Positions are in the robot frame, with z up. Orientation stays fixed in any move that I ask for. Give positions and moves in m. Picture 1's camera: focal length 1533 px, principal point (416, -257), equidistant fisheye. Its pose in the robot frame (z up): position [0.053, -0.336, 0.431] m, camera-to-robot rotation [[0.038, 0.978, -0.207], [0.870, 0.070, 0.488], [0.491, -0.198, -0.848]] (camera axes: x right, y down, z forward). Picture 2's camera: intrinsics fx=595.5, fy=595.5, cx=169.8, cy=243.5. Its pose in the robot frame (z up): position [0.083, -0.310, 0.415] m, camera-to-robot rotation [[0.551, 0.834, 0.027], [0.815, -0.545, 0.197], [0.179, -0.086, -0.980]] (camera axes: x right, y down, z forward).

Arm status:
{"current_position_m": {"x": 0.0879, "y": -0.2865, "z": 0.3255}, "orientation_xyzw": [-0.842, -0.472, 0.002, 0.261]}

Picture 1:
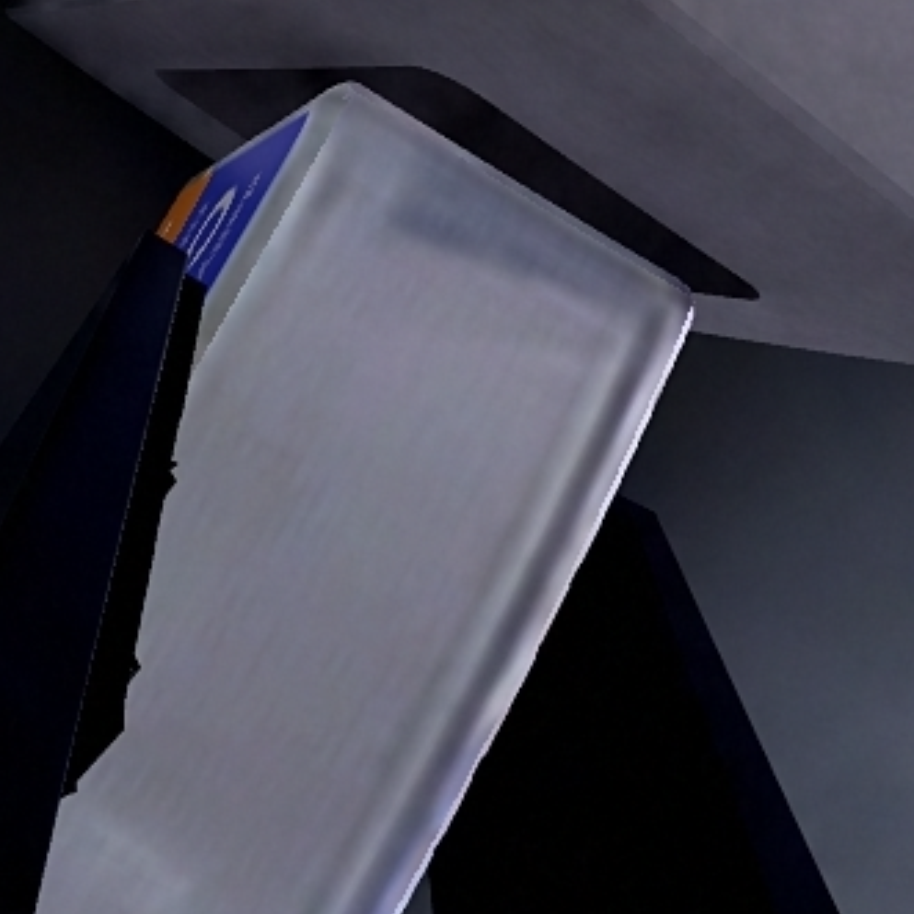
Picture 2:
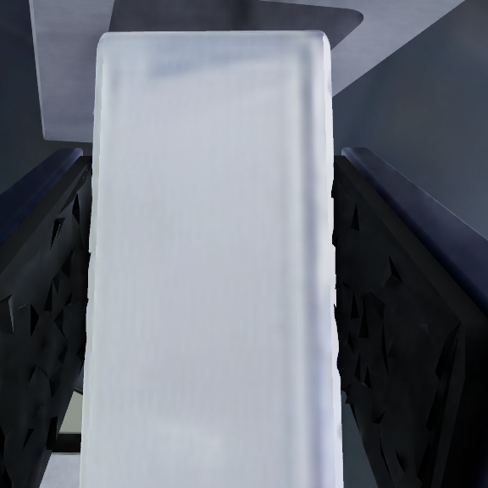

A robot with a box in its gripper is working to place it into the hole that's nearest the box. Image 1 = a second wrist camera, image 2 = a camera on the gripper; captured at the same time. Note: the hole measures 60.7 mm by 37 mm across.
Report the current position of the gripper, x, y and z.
{"x": 0.0879, "y": -0.2865, "z": 0.3255}
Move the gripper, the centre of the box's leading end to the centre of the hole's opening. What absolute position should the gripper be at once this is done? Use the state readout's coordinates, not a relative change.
{"x": 0.0844, "y": -0.2871, "z": 0.3272}
